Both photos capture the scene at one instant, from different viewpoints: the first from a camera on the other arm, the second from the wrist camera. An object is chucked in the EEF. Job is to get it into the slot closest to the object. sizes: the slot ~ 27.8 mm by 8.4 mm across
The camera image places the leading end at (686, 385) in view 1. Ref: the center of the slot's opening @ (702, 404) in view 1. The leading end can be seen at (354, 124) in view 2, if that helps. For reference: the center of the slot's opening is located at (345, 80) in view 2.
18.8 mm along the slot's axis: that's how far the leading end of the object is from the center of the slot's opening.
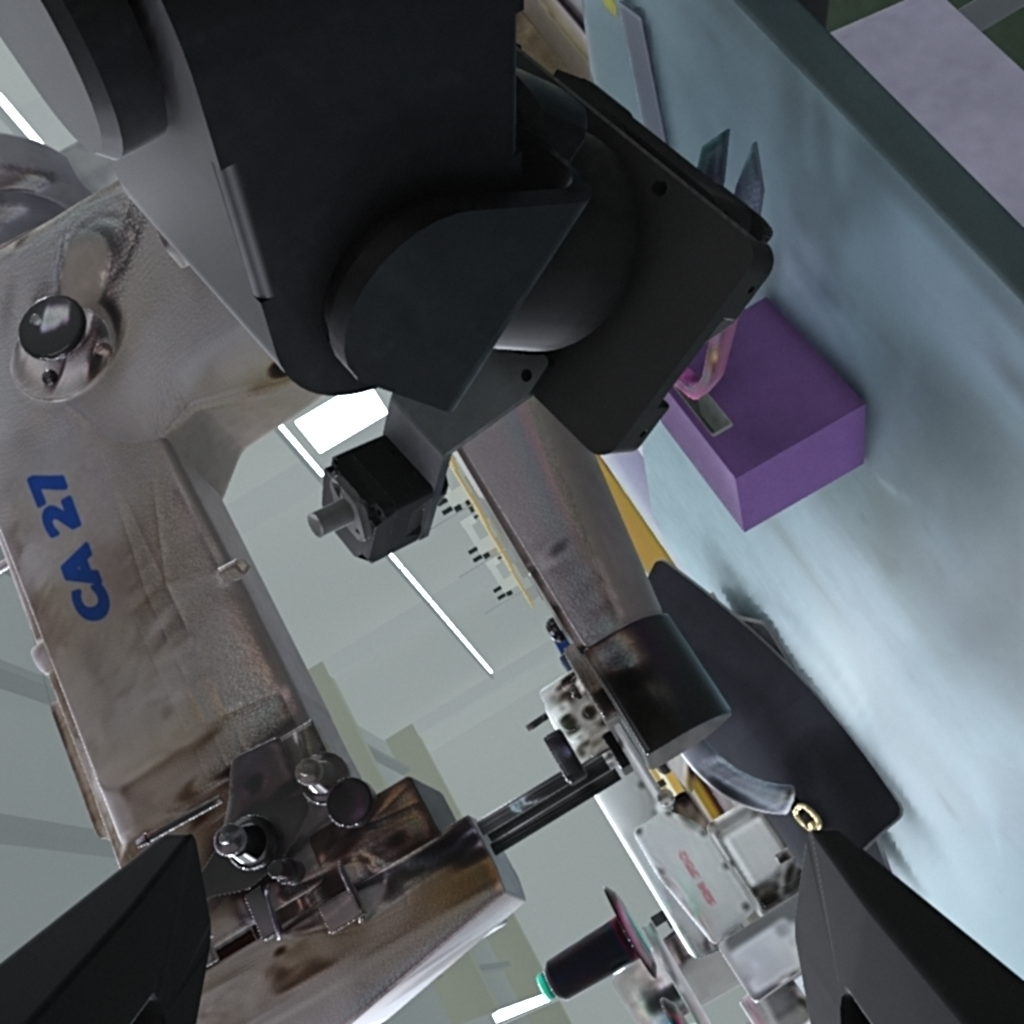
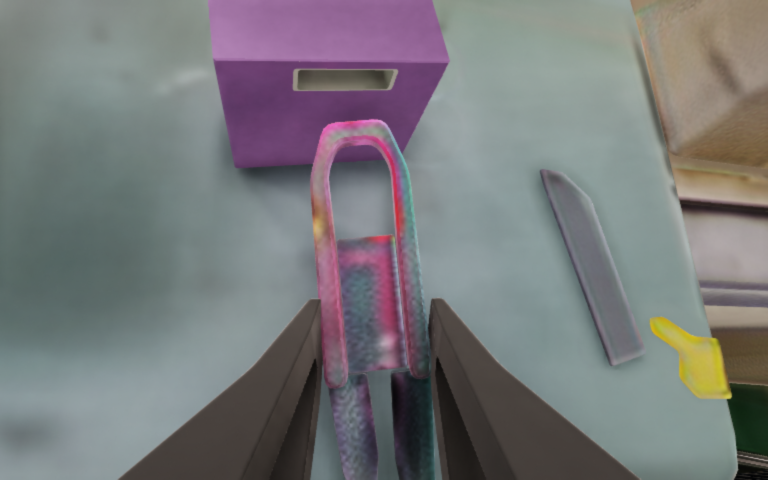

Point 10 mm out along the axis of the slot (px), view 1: (699, 389)
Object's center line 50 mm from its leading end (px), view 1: (707, 281)
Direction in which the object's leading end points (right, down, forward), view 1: [-0.01, 0.60, 0.80]
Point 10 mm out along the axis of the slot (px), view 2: (351, 108)
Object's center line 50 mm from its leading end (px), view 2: (372, 311)
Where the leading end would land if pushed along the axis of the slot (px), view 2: (343, 66)
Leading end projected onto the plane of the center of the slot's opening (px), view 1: (692, 414)

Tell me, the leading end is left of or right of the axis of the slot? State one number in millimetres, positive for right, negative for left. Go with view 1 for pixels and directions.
-4

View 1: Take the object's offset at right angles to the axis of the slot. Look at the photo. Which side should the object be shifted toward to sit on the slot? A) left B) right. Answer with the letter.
B

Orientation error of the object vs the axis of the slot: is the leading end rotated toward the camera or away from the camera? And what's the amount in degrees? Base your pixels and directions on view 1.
Toward, 5.2°

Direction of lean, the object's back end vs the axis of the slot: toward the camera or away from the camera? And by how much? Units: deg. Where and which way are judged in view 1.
Away, 5.2°

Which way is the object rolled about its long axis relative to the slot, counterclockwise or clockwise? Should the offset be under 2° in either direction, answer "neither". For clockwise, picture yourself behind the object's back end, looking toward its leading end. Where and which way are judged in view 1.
Counterclockwise

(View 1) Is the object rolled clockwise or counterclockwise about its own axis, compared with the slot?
Counterclockwise

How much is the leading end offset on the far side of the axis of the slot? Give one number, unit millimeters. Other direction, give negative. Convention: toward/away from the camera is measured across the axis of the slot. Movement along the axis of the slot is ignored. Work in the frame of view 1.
-3

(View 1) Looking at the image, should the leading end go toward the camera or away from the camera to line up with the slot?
Away

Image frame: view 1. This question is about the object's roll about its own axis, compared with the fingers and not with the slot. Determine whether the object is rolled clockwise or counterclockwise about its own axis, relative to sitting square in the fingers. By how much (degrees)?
Clockwise, 1.0°

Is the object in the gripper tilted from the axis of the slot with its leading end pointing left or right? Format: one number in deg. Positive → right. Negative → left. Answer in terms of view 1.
-15.9

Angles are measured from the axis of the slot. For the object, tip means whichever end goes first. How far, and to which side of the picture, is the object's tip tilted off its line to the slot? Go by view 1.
15.9° to the left

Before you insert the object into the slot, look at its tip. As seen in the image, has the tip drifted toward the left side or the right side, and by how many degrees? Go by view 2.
The right side, 5.7 degrees
